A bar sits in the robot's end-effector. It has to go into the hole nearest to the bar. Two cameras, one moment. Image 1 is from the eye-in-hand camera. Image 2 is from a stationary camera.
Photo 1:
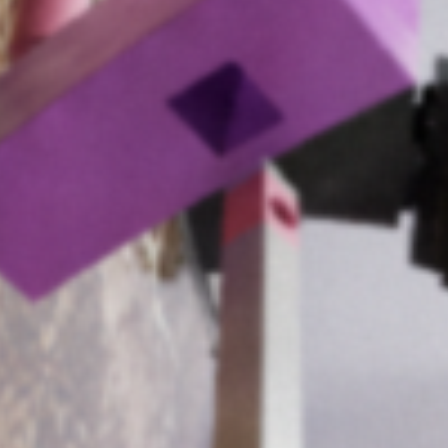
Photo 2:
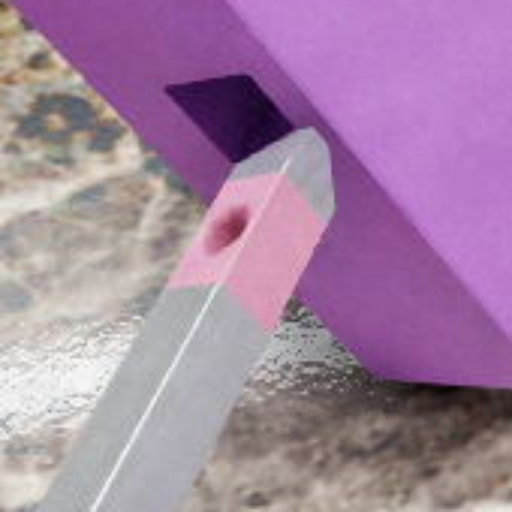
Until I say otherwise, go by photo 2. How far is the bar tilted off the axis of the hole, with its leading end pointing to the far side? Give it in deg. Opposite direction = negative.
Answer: 5
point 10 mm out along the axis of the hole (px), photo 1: [215, 146]
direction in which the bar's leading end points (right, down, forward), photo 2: [0.42, -0.76, 0.50]
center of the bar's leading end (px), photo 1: [261, 168]
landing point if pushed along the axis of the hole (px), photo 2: [321, 119]
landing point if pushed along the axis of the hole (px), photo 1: [263, 160]
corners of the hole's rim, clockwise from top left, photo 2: [161, 87], [247, 72], [319, 156], [233, 164]
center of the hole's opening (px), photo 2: [239, 121]
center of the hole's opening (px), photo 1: [225, 109]
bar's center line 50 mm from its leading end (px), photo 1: [257, 410]
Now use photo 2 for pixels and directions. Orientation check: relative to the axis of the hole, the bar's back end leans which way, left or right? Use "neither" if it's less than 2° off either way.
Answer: neither
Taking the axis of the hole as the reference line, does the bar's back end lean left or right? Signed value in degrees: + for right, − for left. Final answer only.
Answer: -2
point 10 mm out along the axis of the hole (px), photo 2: [194, 204]
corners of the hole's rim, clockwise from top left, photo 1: [163, 102], [232, 59], [287, 118], [219, 158]
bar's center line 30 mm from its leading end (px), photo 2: [160, 414]
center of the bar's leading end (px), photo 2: [311, 138]
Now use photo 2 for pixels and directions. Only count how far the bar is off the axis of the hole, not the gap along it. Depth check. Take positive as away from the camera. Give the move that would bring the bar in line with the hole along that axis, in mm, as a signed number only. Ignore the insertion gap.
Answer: +7.1
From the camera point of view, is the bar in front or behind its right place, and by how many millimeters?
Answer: In front, 7.1 mm
